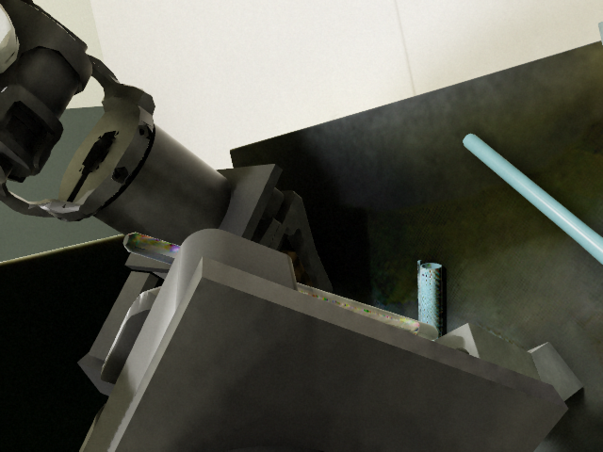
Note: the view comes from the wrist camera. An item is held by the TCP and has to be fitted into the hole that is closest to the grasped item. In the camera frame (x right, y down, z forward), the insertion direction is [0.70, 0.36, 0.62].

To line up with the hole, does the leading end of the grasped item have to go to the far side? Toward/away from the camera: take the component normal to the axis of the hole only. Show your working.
Leading end at (433, 334), hole at (459, 360)
Gap along the axis ≈ 18.9 mm
Pushed straight in, it lands at (459, 346)
Its miss has a component of 4.7 px to the far side
Scale that way ≈ 2.05 px/mm
Offset = 4.7 / 2.05 = 2.3 mm
So: No
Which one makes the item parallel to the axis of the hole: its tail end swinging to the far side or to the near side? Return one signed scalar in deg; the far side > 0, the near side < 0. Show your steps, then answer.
Leading end at (433, 334)
50 mm back along its center line: (342, 306)
If it were straight, that would be at (352, 298)
The difference has a component of 6.5 px to the far side
At about 1.99 px/mm, that's 6.5 / 1.99 = 3.3 mm
Its tail end leans asin(3.3 / 50) = 4° that way, so its leading end points to the near side
So: -4
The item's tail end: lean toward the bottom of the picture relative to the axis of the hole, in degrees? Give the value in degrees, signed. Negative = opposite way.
5
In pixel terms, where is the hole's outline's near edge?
(469, 364)
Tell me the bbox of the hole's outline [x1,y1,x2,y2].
[448, 347, 470, 372]
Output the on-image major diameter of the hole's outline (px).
25 px
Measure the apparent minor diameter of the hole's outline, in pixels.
21 px
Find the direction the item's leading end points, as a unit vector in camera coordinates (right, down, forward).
[0.77, 0.29, 0.57]
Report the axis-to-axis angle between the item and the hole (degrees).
6°
